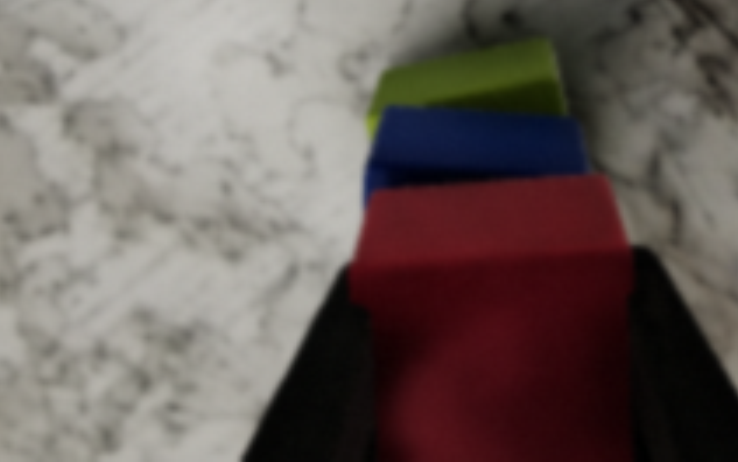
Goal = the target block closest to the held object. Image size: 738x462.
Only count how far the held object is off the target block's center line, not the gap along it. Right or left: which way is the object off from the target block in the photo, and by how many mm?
Right, 3.3 mm

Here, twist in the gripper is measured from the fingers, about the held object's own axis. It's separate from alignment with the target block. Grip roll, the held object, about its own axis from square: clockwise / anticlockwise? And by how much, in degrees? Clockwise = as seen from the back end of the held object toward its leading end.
1 degree anticlockwise

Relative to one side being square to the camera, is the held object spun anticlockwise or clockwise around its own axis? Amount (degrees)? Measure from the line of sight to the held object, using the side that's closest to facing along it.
4 degrees anticlockwise

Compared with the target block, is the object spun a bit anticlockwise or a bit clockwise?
anticlockwise

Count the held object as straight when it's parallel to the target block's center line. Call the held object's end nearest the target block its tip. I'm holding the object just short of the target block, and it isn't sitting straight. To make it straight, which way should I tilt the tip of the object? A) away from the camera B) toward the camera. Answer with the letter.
B

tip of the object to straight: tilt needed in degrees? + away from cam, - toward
-4°
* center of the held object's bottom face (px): x=498, y=296
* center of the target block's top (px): x=473, y=280
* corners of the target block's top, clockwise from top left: x=362, y=161, x=596, y=177, x=583, y=398, x=353, y=380
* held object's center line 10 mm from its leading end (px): x=499, y=359
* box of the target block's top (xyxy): [353, 161, 596, 398]
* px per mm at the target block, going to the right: 7.7
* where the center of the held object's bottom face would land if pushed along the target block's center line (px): x=498, y=279
